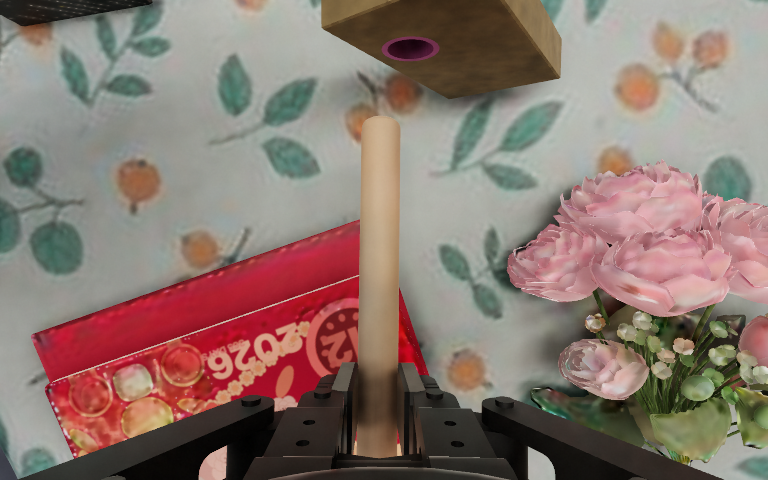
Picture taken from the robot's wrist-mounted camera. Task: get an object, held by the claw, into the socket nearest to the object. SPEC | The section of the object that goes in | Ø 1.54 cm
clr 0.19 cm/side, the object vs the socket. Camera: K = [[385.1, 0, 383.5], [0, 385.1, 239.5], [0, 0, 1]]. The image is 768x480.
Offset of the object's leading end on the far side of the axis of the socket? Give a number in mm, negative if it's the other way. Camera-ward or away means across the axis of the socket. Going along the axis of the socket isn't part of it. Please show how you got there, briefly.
Leading end at (381, 118), socket at (410, 49)
Gap along the axis ≈ 30.7 mm
Pushed straight in, it lands at (381, 38)
Its miss has a component of 11.7 px towards the camera
Scale that way ≈ 1.1 px/mm
Offset = 11.7 / 1.1 = 10.6 mm
Final answer: -10.6
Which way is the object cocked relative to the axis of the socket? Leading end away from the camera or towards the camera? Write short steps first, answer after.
If it were straight, the object would be seen about 76° from end-on
It's seen about 69° from end-on
Its rear end leans 76 - 69 = 7° towards the camera, so its leading end points away from the camera
Final answer: Away
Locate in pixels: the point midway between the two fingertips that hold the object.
(377, 394)
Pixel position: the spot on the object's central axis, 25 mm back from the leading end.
(380, 180)
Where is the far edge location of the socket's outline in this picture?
(409, 59)
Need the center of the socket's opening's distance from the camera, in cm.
18.0 cm
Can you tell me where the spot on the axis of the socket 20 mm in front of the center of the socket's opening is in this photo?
(409, 98)
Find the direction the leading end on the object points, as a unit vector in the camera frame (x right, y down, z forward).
[0.01, -1.00, 0.06]
